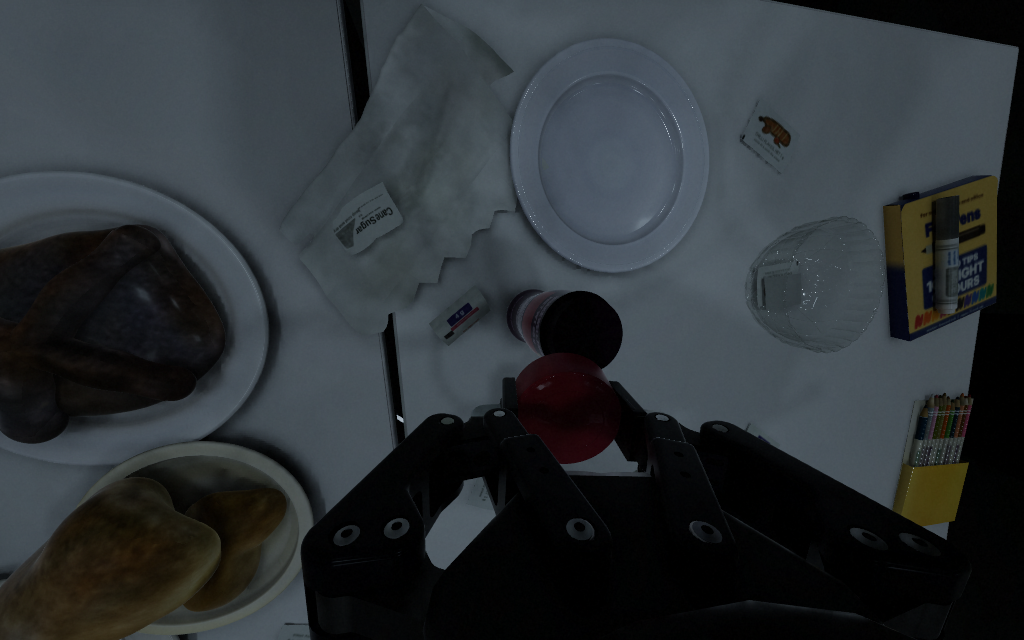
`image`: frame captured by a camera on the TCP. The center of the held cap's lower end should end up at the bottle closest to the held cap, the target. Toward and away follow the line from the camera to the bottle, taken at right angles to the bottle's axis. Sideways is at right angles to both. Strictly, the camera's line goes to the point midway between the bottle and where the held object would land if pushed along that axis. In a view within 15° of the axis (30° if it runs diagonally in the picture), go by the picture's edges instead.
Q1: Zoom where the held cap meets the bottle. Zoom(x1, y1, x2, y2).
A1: zoom(440, 260, 720, 540)
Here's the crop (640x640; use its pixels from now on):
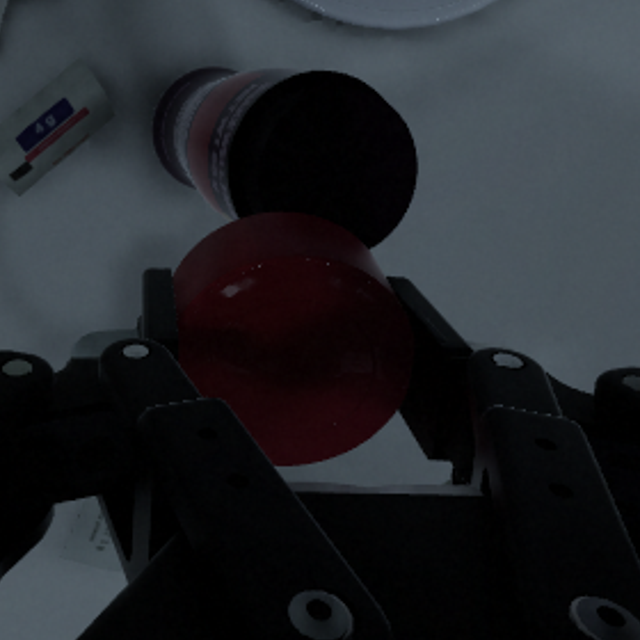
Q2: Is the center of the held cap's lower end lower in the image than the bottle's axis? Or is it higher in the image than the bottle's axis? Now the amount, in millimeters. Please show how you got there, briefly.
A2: Leading end at (275, 312), bottle at (340, 174)
Gap along the axis ≈ 12.9 mm
Pushed straight on, it lands at (255, 293)
Its miss has a component of 145.4 px toward the bottom of the picture
Scale that way ≈ 4.16 px/mm
Offset = 145.4 / 4.16 = 35.0 mm
Answer: 35.0 mm lower
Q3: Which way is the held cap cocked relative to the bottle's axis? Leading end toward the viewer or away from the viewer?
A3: away
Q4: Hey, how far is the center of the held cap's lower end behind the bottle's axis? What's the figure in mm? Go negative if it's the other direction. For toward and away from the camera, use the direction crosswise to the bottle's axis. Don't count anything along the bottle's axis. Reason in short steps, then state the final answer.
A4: Leading end at (275, 312), bottle at (340, 174)
Gap along the axis ≈ 12.9 mm
Pushed straight on, it lands at (255, 293)
Its miss has a component of 12.7 px toward the viewer
Scale that way ≈ 3.77 px/mm
Offset = 12.7 / 3.77 = 3.4 mm
Answer: -3.4
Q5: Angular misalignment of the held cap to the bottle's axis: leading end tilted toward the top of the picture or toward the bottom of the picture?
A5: up
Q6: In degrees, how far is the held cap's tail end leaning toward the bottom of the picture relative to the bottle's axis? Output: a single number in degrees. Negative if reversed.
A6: 17
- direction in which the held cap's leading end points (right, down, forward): [0.00, -0.32, 0.95]
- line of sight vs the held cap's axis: 34 degrees
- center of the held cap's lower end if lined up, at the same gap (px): (367, 184)
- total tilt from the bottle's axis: 18 degrees
